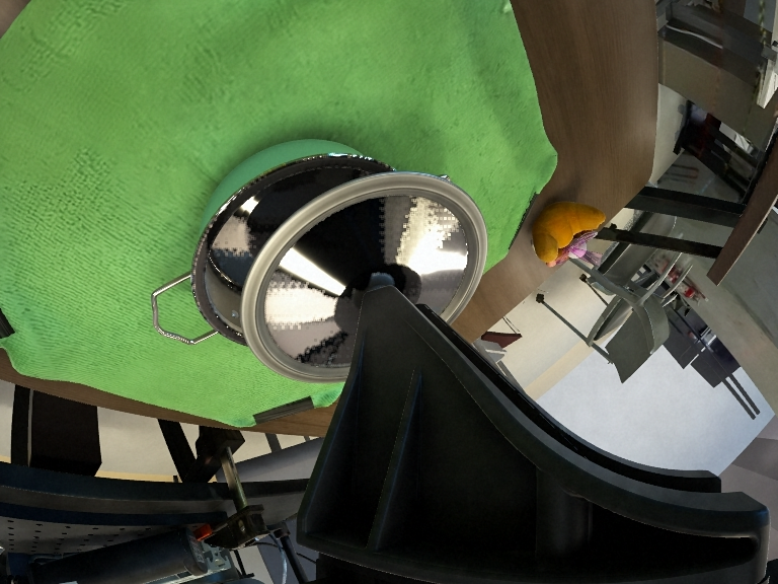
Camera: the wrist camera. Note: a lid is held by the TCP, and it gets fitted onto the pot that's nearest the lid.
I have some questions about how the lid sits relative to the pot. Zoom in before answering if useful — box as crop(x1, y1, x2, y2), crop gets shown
crop(20, 0, 500, 480)
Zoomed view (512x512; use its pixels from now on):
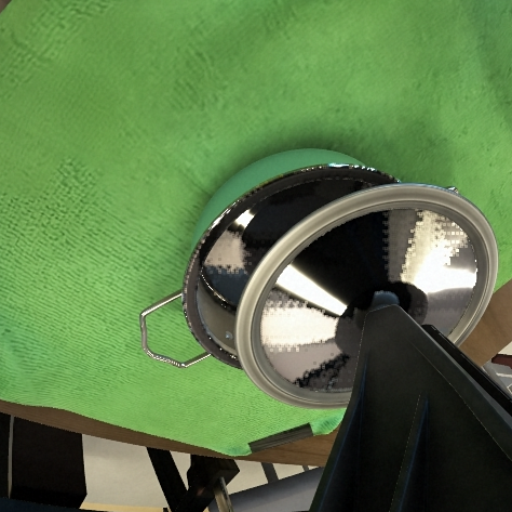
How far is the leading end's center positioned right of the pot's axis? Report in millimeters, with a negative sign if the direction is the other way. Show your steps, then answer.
Leading end at (377, 314), pot at (317, 289)
Gap along the axis ≈ 21.8 mm
Pushed straight on, it lands at (352, 274)
Its miss has a component of 38.0 px right
Scale that way ≈ 2.66 px/mm
Offset = 38.0 / 2.66 = 14.3 mm
Answer: 14.3
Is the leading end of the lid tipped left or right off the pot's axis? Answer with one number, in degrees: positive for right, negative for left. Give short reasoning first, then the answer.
Leading end at (377, 314)
10 mm back along its center line: (389, 333)
If it were straight, that would be at (390, 335)
The difference has a component of 0.2 px left
At about 3.03 px/mm, that's 0.2 / 3.03 = 0.1 mm
Its tail end leans asin(0.1 / 10) = 1° that way, so its leading end points right
Answer: 1
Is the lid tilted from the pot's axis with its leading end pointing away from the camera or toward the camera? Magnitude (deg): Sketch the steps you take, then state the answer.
If it were straight, the lid would be seen about 54° from end-on
It's seen about 49° from end-on
Its tail end leans 54 - 49 = 5° toward the camera, so its leading end points away from the camera
Answer: 5° away
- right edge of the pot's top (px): (432, 225)
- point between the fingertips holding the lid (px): (400, 318)
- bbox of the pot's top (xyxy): [181, 166, 432, 374]
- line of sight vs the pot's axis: 47°
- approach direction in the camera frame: [-0.45, -0.68, 0.57]
